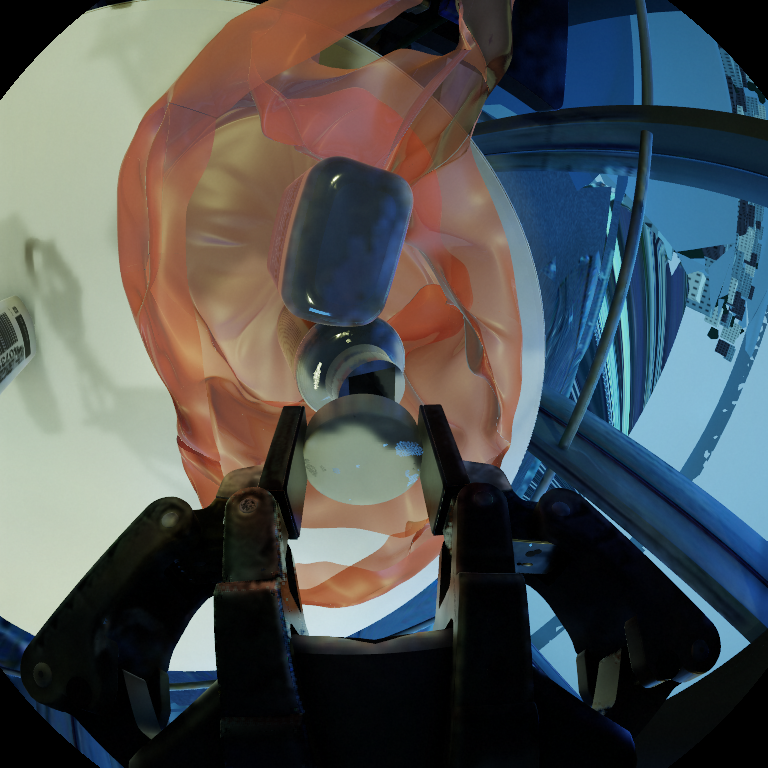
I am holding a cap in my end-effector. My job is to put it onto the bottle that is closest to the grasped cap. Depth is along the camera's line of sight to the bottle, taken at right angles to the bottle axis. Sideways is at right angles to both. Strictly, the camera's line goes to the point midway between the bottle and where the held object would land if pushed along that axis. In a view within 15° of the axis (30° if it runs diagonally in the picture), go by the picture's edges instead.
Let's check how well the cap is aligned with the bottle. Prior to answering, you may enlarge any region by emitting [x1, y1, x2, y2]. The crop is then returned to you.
[170, 260, 440, 530]
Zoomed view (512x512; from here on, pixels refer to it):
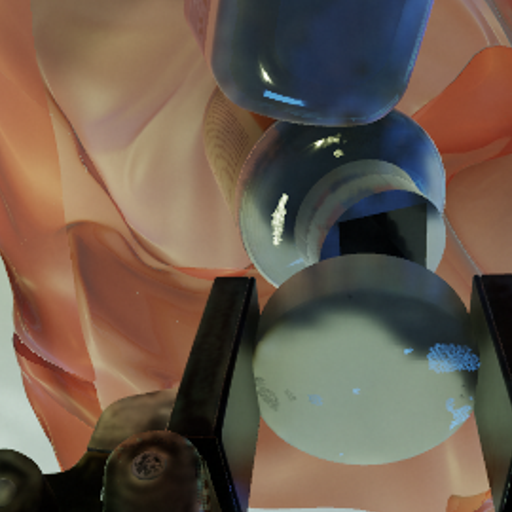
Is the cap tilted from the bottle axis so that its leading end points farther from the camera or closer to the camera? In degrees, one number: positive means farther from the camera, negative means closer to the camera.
12
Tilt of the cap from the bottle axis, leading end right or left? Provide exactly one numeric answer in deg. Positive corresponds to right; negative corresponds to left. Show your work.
Leading end at [364, 348]
10 mm back along its center line: [366, 384]
If it were straight, that would be at [387, 383]
The difference has a component of 17.5 px left
At about 5.89 px/mm, that's 17.5 / 5.89 = 3.0 mm
Its tail end leans asin(3.0 / 10) = 17° that way, so its leading end points right
Final answer: 17
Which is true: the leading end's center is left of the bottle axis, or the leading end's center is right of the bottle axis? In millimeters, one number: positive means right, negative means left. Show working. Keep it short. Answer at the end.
Leading end at [364, 348], bottle at [384, 253]
Gap along the axis ≈ 28.5 mm
Pushed straight on, it lands at [314, 268]
Its miss has a component of 65.8 px left
Scale that way ≈ 4.55 px/mm
Offset = 65.8 / 4.55 = 14.5 mm
Final answer: -14.5
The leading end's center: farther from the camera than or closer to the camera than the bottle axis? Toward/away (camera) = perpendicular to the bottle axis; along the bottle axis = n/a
Closer
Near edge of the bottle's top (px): [352, 204]
